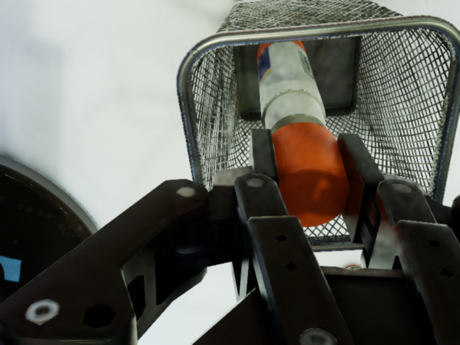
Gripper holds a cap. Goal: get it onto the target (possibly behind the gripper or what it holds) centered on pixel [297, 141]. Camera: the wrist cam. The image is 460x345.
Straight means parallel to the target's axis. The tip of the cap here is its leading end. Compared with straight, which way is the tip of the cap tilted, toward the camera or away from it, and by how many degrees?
Toward the camera, 5°

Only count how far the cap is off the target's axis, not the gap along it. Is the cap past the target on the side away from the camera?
No
